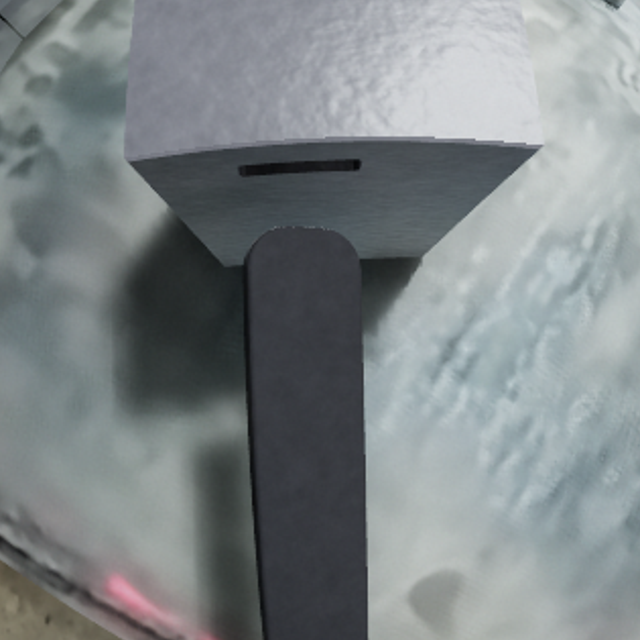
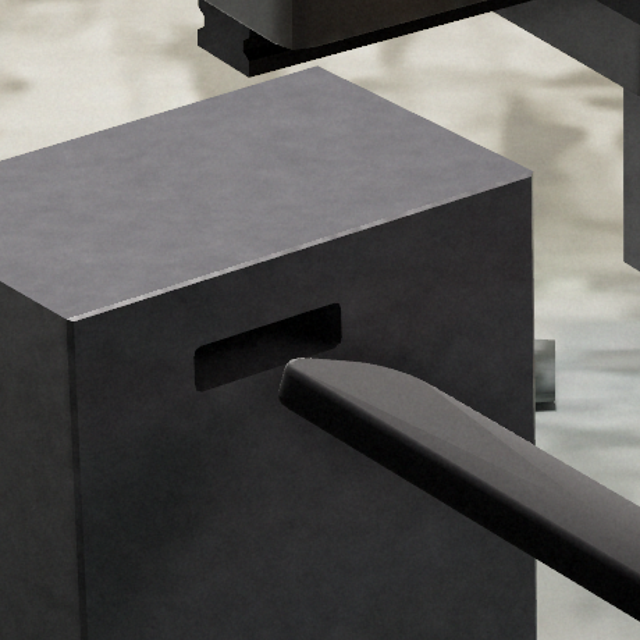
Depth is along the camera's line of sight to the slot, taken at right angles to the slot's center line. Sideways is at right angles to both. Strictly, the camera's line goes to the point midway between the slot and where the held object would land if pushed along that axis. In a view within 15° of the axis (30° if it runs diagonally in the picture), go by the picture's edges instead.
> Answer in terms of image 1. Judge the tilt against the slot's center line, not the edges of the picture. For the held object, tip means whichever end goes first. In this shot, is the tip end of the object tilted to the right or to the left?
It's tilted to the right.

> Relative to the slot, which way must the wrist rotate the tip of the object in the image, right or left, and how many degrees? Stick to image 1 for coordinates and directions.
Left, 1.6 degrees

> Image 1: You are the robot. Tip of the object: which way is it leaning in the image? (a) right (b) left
a
